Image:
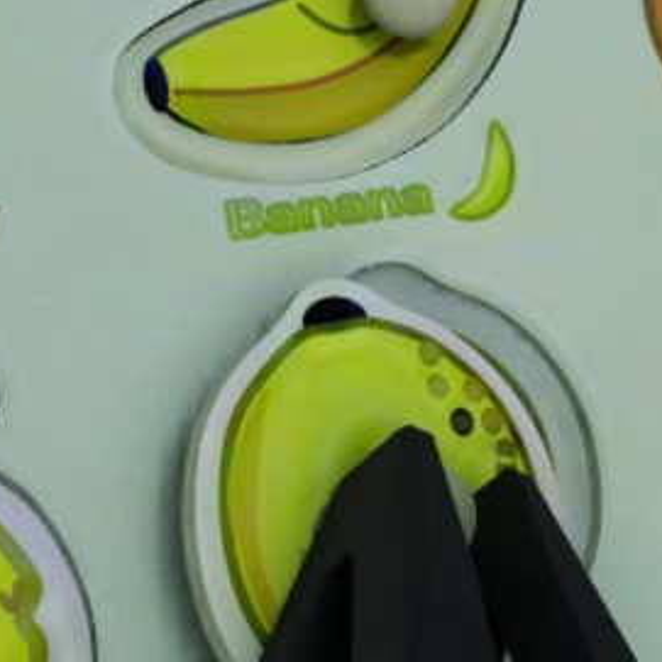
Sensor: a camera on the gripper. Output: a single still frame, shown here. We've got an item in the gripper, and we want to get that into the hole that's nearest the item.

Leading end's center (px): (379, 525)
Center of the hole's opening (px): (421, 493)
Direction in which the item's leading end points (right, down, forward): [-0.58, 0.28, 0.77]
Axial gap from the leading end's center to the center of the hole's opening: 10.8 mm
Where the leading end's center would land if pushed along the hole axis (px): (356, 518)

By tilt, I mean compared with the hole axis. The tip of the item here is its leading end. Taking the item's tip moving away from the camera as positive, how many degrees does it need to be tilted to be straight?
11°

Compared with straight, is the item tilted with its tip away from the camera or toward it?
It's tilted with its tip toward the camera.

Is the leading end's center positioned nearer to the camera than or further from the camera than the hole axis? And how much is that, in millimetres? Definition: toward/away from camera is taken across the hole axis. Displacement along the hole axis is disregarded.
Nearer, 7.3 mm

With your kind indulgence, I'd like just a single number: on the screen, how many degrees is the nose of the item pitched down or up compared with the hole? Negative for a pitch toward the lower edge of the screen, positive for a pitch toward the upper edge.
-17°
